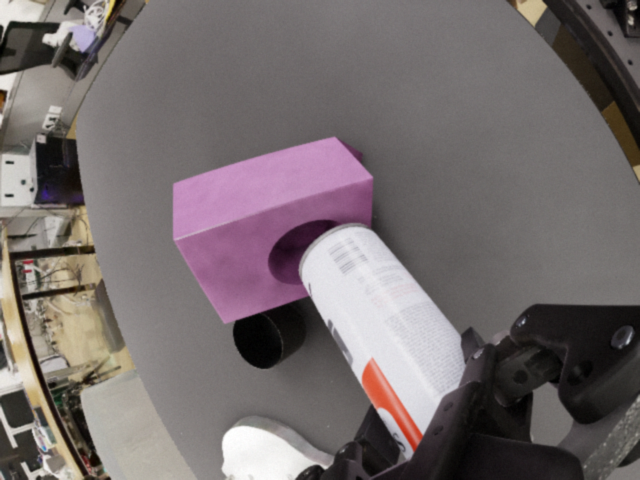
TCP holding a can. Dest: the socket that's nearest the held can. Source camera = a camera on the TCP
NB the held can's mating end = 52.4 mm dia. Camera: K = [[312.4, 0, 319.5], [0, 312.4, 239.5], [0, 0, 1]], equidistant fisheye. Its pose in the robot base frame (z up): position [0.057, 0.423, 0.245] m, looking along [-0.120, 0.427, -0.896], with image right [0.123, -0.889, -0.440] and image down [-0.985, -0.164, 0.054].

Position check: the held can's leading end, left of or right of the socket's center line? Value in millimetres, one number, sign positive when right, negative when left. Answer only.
13.7
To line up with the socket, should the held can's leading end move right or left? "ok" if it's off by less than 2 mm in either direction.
left
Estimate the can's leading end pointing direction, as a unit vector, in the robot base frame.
[0.49, 0.76, -0.43]
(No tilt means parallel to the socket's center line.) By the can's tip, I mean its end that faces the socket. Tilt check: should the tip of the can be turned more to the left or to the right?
right
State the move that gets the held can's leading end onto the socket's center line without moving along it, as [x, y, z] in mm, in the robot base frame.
[-3.9, 9.9, 10.5]
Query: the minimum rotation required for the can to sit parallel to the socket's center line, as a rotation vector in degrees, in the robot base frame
[-3, 0, -3]
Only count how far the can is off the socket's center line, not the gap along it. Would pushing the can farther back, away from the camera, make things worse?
Yes
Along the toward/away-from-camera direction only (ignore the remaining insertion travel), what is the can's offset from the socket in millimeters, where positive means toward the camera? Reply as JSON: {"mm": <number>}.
{"mm": -6.1}
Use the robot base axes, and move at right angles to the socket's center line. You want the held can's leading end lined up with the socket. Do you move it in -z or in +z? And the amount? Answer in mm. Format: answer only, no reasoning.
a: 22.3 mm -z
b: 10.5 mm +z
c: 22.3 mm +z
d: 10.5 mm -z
b
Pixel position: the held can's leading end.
[338, 257]
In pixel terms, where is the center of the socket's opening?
[311, 255]
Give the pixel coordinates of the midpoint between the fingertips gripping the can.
[434, 381]
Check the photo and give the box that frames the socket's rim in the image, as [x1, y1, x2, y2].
[268, 219, 352, 284]
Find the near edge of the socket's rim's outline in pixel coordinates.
[295, 227]
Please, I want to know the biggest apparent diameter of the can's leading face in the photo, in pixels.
86 px
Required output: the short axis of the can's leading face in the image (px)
51 px
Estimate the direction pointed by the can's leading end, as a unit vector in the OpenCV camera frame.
[-0.42, -0.63, 0.65]
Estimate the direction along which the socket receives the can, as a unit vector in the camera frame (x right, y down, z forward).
[-0.35, -0.66, 0.66]
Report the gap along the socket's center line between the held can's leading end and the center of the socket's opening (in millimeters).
6.1 mm
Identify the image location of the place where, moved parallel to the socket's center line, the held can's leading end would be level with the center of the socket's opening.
[334, 250]
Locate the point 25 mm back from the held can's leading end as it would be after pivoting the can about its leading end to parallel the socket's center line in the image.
[355, 288]
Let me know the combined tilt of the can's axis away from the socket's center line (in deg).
5°
